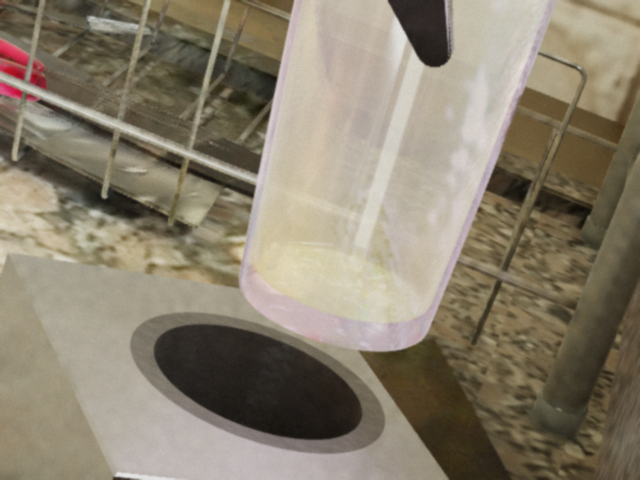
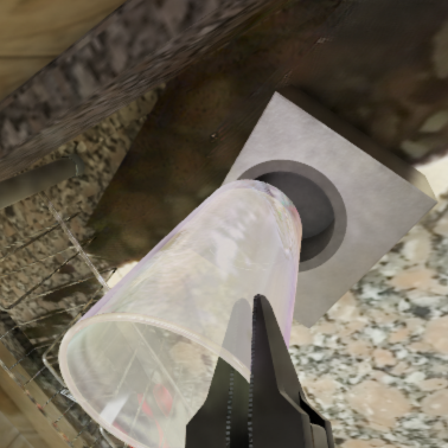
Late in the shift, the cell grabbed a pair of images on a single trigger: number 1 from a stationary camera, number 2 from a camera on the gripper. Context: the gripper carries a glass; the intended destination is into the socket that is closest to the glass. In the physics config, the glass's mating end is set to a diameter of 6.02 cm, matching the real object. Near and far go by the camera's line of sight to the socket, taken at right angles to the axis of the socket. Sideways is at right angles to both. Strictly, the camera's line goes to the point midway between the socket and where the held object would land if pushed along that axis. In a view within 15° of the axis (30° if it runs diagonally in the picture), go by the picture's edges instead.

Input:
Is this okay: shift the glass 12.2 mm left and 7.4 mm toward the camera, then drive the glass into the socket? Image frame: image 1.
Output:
No. Tilt the glass's back end 4° right, pivoting on its leading end. Then make that move, and slide it straight in.
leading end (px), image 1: (331, 308)
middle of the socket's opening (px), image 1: (258, 379)
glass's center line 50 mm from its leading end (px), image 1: (380, 145)
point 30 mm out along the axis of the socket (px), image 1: (293, 287)
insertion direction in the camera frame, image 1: [-0.33, 0.88, 0.35]
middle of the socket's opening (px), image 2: (283, 220)
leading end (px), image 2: (252, 224)
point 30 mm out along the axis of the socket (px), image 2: (272, 242)
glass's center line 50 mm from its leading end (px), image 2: (224, 279)
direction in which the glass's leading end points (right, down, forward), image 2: [0.25, -0.50, 0.83]
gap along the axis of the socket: 25.1 mm
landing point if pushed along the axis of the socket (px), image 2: (263, 207)
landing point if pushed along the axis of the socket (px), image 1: (302, 384)
